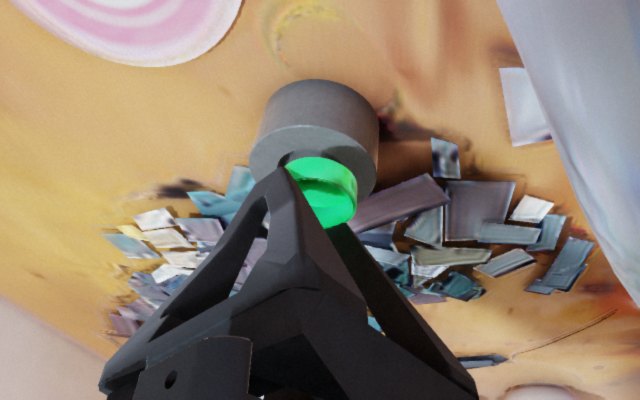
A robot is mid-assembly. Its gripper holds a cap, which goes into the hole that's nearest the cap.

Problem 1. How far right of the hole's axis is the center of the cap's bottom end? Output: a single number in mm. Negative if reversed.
+3.0

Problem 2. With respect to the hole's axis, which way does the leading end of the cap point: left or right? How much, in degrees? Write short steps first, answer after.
Leading end at (318, 182)
10 mm back along its center line: (314, 203)
If it were straight, that would be at (314, 203)
The difference has a component of 0.1 px right
At about 2.78 px/mm, that's 0.1 / 2.78 = 0.0 mm
Its tail end leans asin(0.0 / 10) = 0° that way
Answer: 0°

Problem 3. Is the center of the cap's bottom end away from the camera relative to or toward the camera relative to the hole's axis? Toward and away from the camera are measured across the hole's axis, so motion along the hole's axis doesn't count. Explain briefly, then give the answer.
Leading end at (318, 182), hole at (311, 174)
Gap along the axis ≈ 20.0 mm
Pushed straight in, it lands at (324, 144)
Its miss has a component of 31.5 px toward the camera
Scale that way ≈ 1.62 px/mm
Offset = 31.5 / 1.62 = 19.4 mm
Answer: Toward
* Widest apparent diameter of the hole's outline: 71 px
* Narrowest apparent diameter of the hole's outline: 47 px
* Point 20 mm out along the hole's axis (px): (305, 211)
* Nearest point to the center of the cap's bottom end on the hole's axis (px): (305, 210)
